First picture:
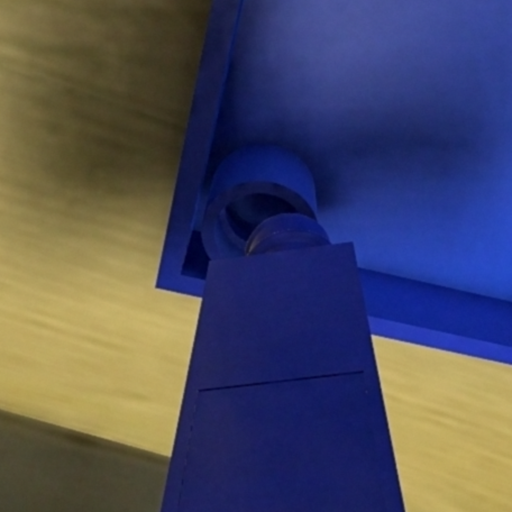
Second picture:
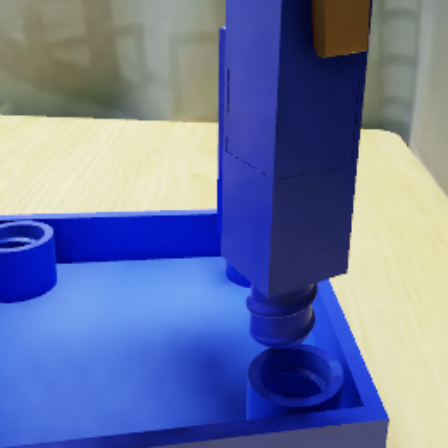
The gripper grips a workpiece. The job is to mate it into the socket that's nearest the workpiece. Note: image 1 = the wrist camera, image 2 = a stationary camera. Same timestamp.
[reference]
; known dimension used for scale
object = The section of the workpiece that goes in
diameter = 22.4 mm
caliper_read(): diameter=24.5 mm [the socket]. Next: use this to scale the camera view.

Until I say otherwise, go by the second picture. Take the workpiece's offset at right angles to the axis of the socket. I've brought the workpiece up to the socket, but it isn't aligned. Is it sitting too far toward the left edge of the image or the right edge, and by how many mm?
The left edge, 6.2 mm
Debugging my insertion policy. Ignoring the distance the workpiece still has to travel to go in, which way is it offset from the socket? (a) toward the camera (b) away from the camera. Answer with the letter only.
b
